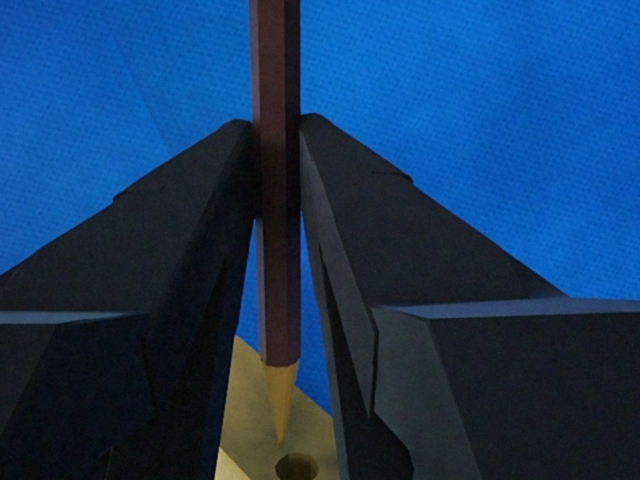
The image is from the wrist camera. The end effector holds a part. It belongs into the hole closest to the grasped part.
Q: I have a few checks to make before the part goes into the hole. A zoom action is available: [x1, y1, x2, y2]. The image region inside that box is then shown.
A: [150, 260, 370, 480]
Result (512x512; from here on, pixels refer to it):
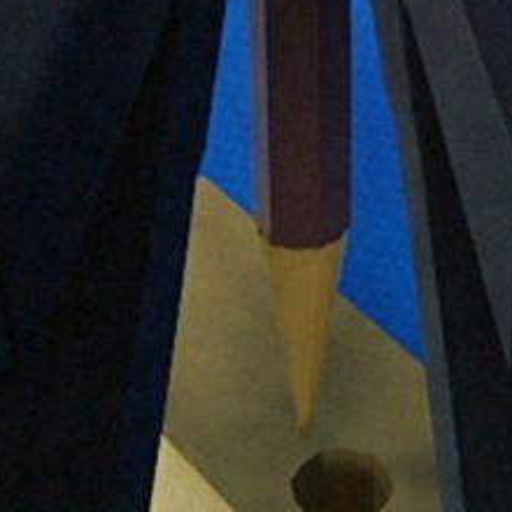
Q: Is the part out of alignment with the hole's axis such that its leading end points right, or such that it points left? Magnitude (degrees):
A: 0 degrees
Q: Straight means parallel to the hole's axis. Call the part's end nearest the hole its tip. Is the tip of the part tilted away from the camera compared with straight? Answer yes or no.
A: no
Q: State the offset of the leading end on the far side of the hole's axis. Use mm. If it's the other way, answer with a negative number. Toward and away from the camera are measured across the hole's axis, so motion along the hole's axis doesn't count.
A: 2.2
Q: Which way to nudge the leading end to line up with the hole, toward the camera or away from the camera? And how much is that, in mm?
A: 2.2 mm toward
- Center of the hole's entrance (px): (342, 486)
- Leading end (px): (305, 439)
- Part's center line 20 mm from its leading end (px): (302, 223)
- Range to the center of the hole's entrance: 14.5 cm
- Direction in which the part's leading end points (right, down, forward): [-0.01, 0.90, 0.43]
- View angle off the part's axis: 49 degrees
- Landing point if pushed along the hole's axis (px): (306, 465)
